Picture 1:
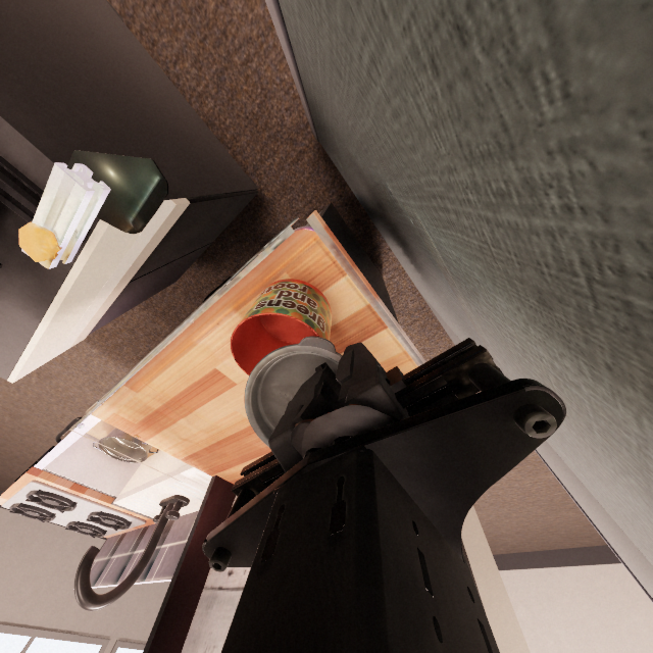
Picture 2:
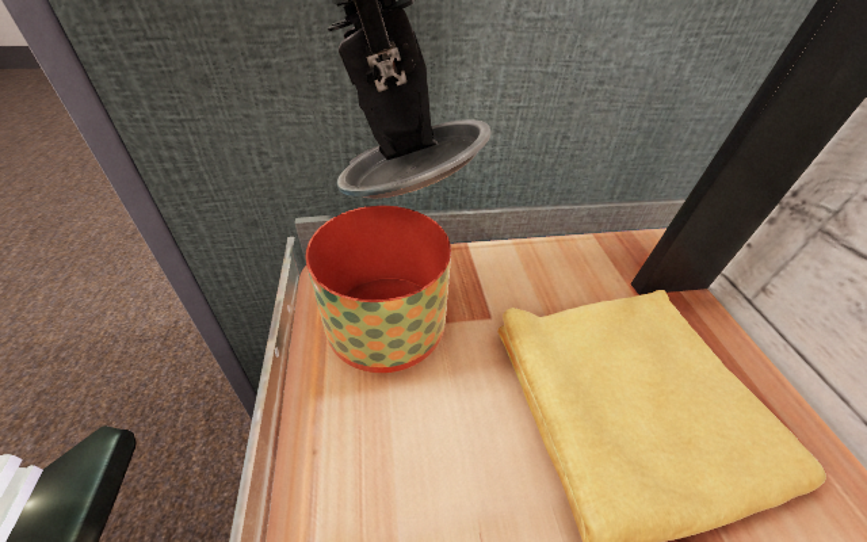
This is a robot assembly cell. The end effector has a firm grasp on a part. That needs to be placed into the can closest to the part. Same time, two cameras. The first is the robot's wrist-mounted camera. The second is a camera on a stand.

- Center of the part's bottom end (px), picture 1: x=307, y=399
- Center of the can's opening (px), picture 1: x=278, y=355
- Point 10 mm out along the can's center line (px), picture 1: x=274, y=365
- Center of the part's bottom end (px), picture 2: x=416, y=167
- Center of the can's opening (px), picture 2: x=379, y=247
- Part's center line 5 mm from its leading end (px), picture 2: x=412, y=156
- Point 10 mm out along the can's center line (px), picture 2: x=378, y=229
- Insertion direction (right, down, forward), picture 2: [-0.03, 0.71, 0.71]
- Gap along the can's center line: 30 mm
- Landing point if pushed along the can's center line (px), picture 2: x=416, y=223
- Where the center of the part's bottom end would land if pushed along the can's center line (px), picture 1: x=314, y=362

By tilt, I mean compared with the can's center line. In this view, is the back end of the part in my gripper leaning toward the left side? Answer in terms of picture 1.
Yes

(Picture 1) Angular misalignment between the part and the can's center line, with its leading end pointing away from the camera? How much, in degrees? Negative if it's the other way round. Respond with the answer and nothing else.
22

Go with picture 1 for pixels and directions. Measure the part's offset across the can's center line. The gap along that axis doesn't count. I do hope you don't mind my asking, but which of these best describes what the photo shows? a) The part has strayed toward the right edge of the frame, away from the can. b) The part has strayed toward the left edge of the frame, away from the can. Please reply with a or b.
a

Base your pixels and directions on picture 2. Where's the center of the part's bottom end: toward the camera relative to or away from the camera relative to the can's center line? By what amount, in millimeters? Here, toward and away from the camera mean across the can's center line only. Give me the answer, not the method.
Away, 16 mm

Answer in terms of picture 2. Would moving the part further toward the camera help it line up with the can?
Yes
